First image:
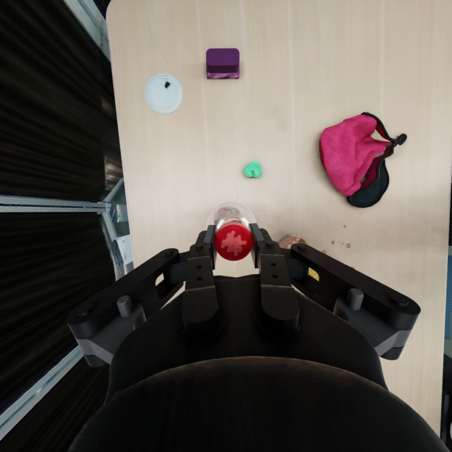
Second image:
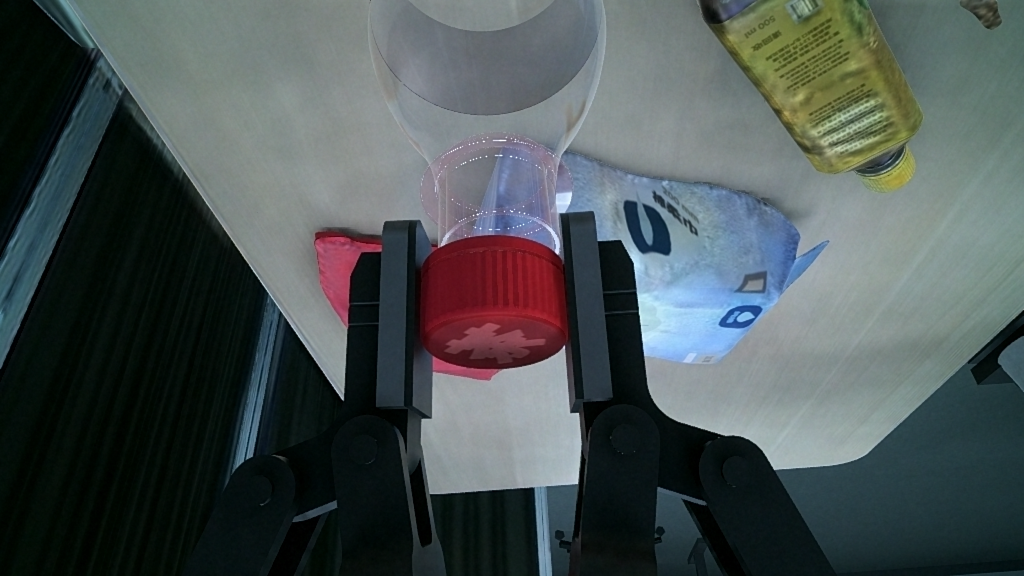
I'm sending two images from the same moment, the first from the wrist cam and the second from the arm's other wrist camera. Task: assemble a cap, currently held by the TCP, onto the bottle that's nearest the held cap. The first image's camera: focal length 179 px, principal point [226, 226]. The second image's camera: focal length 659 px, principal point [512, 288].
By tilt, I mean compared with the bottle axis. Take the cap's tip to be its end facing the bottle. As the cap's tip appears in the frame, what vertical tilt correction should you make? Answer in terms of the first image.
Tip tilted down
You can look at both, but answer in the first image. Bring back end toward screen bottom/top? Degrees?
Toward screen top, 6°
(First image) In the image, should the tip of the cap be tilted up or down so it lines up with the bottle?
down
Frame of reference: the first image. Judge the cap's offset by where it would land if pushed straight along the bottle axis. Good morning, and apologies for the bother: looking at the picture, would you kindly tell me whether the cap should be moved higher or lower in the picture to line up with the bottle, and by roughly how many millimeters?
Higher, by 4.3 mm
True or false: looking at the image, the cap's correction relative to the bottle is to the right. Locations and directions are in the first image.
True
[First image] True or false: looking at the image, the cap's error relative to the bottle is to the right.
False
